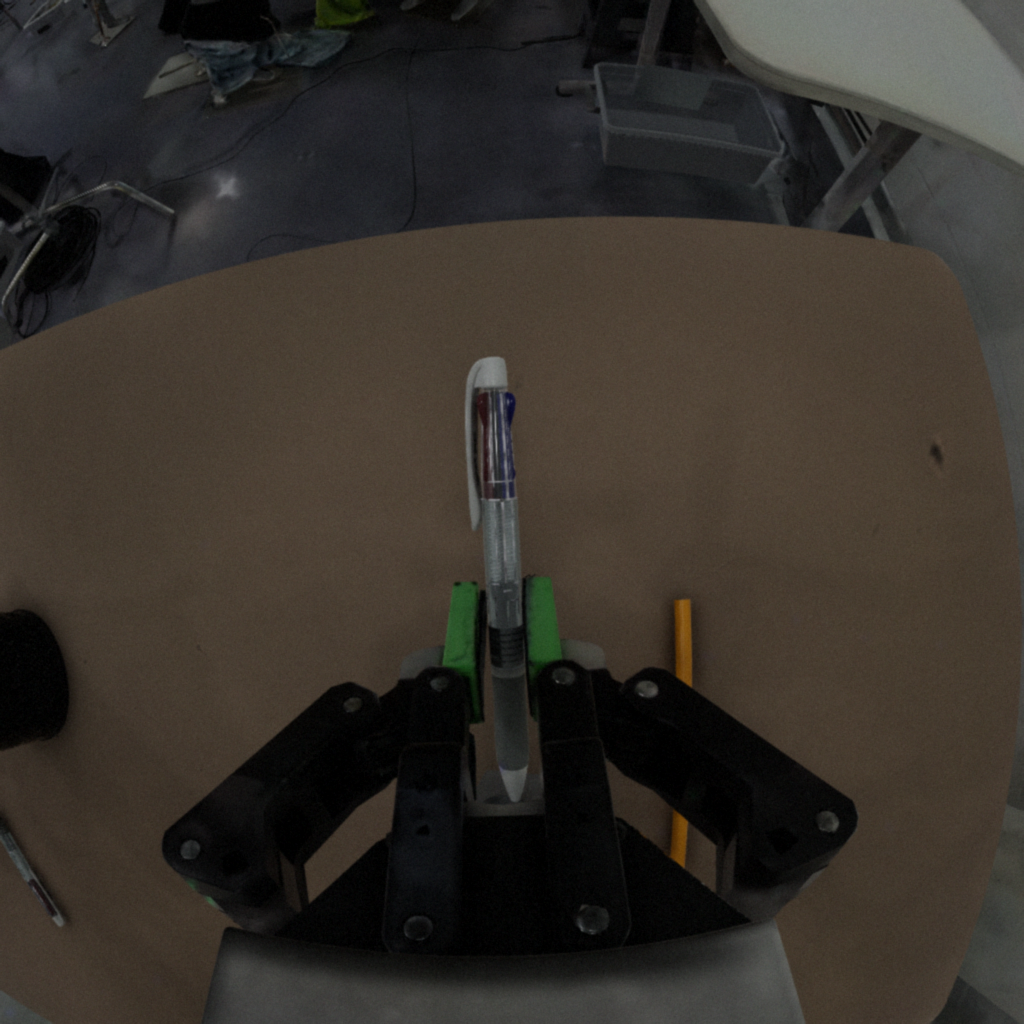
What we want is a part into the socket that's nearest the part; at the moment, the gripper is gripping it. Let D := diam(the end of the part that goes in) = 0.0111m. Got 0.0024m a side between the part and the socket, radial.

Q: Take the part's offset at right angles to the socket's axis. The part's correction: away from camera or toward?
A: Toward the camera.

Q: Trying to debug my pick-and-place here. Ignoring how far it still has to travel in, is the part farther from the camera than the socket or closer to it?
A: Farther

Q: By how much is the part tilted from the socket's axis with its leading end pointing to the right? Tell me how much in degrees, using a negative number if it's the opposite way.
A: 0

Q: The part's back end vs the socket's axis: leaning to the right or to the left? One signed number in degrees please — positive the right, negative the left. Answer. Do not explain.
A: 0

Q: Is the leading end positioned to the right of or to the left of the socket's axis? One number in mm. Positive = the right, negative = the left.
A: 4.7

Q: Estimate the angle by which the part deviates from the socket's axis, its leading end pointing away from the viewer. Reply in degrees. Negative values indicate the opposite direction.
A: 1

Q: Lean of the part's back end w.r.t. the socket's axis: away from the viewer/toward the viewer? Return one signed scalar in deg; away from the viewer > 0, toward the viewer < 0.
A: -1

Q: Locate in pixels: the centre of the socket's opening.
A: (502, 808)

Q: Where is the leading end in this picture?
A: (515, 799)

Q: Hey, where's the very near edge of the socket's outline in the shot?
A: (503, 822)

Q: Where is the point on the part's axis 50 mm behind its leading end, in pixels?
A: (508, 672)

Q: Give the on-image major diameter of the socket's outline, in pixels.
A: 47 px

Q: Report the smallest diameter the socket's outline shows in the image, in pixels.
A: 27 px

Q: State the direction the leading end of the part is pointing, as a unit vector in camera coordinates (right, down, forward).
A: [0.05, 0.99, 0.12]

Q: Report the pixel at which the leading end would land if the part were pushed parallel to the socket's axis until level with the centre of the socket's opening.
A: (515, 800)

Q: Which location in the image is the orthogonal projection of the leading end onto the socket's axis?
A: (502, 807)
